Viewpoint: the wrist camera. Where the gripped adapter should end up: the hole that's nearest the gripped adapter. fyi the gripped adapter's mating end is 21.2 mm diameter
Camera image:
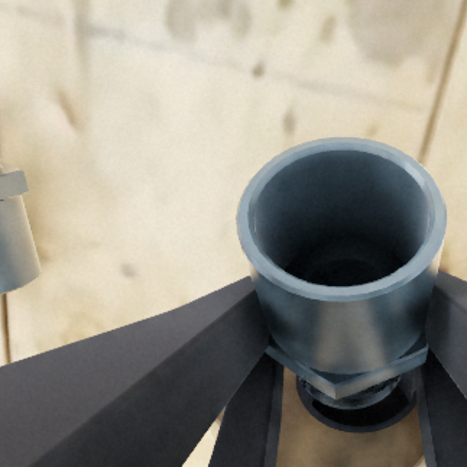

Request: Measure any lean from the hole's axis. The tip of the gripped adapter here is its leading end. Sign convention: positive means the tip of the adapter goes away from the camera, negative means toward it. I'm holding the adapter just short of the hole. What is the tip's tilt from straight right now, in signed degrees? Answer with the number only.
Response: 10
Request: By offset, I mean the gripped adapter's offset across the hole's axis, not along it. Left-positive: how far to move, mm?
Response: -1.8 mm
